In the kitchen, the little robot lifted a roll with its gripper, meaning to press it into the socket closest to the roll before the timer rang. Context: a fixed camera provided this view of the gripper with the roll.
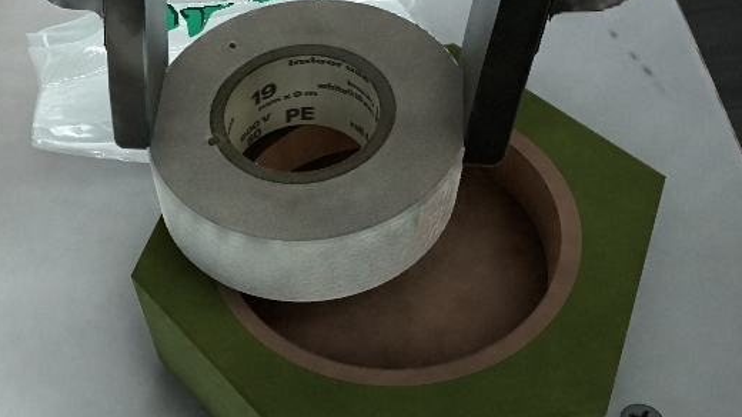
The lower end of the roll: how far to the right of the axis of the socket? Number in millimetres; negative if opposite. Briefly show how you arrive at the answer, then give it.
Bottom at (301, 178), socket at (383, 227)
Gap along the axis ≈ 1.1 mm
Pushed straight in, it lands at (301, 181)
Its miss has a component of 81.8 px to the left
Scale that way ≈ 5.64 px/mm
Offset = 81.8 / 5.64 = 14.5 mm
Final answer: -14.5

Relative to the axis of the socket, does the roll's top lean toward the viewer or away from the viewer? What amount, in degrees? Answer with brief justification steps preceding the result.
If it were straight, the roll would be seen about 37° from end-on
It's seen about 36° from end-on
Its top leans 37 - 36 = 1° toward the viewer, so its bottom points away from the viewer
Final answer: 1° toward

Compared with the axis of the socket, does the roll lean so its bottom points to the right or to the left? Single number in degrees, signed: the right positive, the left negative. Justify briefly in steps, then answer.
Bottom at (301, 178)
20 mm back along its center line: (300, 110)
If it were straight, that would be at (298, 109)
The difference has a component of 1.7 px to the right
At about 5.99 px/mm, that's 1.7 / 5.99 = 0.3 mm
Its top leans asin(0.3 / 20) = 1° that way, so its bottom points to the left
Final answer: -1

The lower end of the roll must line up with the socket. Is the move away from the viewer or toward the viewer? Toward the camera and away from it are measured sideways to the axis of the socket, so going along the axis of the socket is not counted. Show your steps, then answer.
Bottom at (301, 178), socket at (383, 227)
Gap along the axis ≈ 1.1 mm
Pushed straight in, it lands at (301, 181)
Its miss has a component of 46.7 px away from the viewer
Scale that way ≈ 4.38 px/mm
Offset = 46.7 / 4.38 = 10.7 mm
Final answer: toward
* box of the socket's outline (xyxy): [223, 106, 561, 369]
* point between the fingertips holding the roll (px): (298, 141)
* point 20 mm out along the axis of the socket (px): (388, 160)
